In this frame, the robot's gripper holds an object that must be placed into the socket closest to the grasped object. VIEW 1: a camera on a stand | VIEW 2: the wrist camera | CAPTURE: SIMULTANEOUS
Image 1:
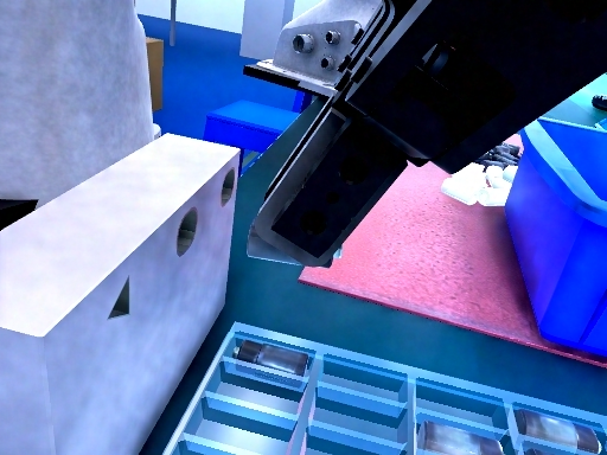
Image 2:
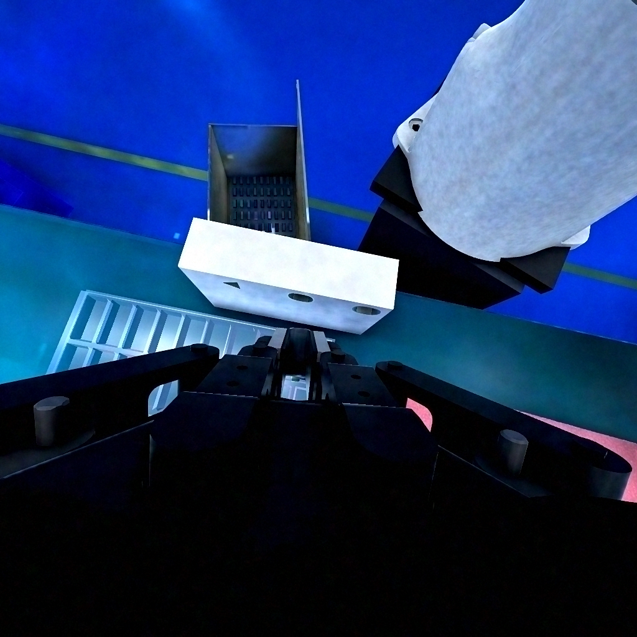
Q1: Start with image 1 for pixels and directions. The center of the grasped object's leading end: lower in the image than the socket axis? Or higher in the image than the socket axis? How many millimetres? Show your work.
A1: Leading end at x=250, y=236, socket at x=187, y=231
Gap along the axis ≈ 17.7 mm
Pushed straight in, it lands at x=191, y=222
Its miss has a component of 9.7 px toward the top of the picture
Scale that way ≈ 3.49 px/mm
Offset = 9.7 / 3.49 = 2.8 mm
Answer: 2.8 mm higher
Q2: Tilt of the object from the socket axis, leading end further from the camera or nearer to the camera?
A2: Nearer
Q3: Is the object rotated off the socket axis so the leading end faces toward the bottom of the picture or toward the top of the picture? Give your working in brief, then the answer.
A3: Leading end at x=250, y=236
20 mm back along its center line: x=319, y=247
If it were straight, that would be at x=318, y=251
The difference has a component of 4.5 px toward the top of the picture
At about 3.53 px/mm, that's 4.5 / 3.53 = 1.3 mm
Its back end leans asin(1.3 / 20) = 4° that way, so its leading end points toward the bottom of the picture
Answer: Down
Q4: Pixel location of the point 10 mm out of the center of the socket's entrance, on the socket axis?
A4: x=220, y=239
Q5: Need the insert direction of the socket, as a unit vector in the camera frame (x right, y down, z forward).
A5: [-0.97, -0.22, 0.09]
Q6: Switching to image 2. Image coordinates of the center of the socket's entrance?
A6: x=300, y=297
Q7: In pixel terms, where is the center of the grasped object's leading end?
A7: x=299, y=329
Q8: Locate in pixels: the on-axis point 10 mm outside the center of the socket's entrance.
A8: x=297, y=315
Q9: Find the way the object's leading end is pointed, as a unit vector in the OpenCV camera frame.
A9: [0.07, -0.96, 0.26]
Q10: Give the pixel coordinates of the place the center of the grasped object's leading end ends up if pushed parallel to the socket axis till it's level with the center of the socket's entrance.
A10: x=306, y=298
